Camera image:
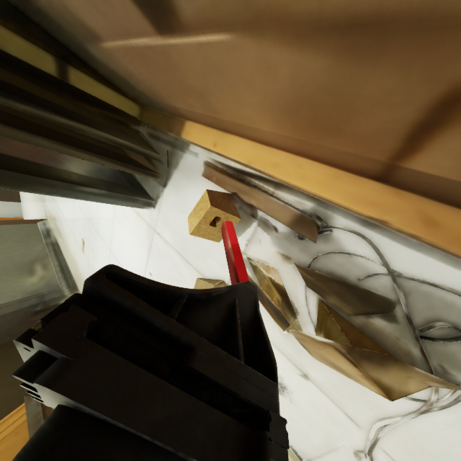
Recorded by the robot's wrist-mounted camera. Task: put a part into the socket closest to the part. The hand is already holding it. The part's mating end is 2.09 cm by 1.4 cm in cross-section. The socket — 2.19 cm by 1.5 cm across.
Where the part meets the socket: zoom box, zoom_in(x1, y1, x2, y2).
zoom_in(180, 170, 280, 270)
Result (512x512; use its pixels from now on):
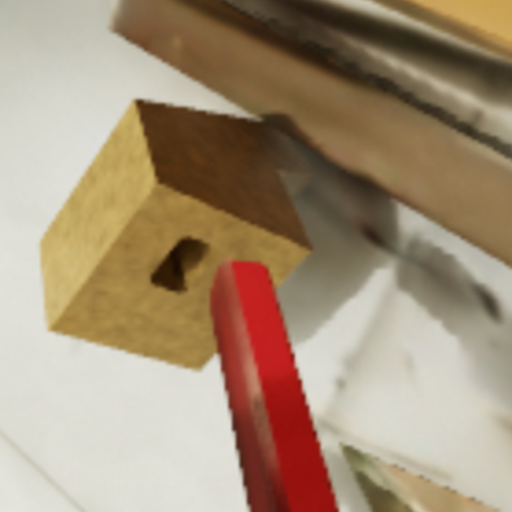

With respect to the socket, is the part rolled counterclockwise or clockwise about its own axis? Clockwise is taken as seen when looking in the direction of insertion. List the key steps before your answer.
Across its leading end, its midline runs from (214, 274) to (256, 278)
Matched to the socket, that would run from (218, 268) to (252, 284)
So it's rolled about 22° counterclockwise
So: counterclockwise

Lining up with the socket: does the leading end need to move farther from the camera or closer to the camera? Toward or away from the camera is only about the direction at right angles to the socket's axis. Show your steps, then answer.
Leading end at (235, 276), socket at (184, 265)
Gap along the axis ≈ 16.1 mm
Pushed straight in, it lands at (223, 241)
Its miss has a component of 12.0 px closer to the camera
Scale that way ≈ 2.31 px/mm
Offset = 12.0 / 2.31 = 5.2 mm
So: farther

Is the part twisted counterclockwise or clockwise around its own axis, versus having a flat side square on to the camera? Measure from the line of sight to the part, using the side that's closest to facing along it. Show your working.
Across its leading end, its midline runs from (214, 274) to (256, 278)
Square to the camera, that would run from (214, 281) to (257, 271)
So it's rolled about 24° clockwise
So: clockwise

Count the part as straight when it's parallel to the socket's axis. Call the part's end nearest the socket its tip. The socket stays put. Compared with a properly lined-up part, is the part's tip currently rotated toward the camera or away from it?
The tip is rotated 4° away from the camera.

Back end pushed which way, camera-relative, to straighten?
Away from the camera.

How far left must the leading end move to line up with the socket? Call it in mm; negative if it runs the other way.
14.2

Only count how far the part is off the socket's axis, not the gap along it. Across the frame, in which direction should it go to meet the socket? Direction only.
left

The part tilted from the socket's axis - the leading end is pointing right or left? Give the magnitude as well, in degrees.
4° right
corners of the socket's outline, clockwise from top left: (183, 234), (222, 249), (184, 295), (145, 282)
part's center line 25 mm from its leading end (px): (249, 336)
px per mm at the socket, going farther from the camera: 2.3
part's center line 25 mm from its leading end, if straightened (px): (256, 338)
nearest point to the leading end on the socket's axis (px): (194, 301)
